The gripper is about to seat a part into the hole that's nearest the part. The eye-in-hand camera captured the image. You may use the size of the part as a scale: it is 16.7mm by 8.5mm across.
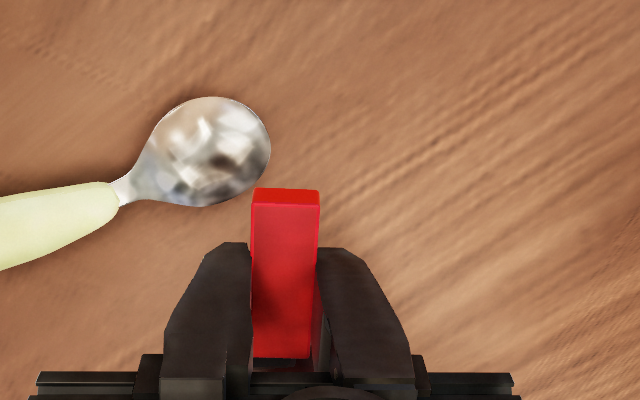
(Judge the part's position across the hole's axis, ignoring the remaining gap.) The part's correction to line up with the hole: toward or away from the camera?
Away

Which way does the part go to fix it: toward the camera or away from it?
Away from the camera, 3.8 mm.

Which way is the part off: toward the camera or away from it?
Toward the camera, 3.8 mm.

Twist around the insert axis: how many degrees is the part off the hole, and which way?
4°, counterclockwise

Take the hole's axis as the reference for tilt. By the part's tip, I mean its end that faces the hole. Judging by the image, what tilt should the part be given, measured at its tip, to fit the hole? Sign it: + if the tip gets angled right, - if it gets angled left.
15°

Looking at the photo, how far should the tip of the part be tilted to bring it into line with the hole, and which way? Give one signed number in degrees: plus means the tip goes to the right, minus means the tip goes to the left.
15°

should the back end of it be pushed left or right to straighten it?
left

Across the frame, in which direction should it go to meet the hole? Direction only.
left

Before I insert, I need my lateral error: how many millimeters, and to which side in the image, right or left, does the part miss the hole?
5.8 mm, right

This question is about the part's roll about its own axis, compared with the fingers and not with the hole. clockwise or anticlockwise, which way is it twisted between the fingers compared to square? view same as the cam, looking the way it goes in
clockwise
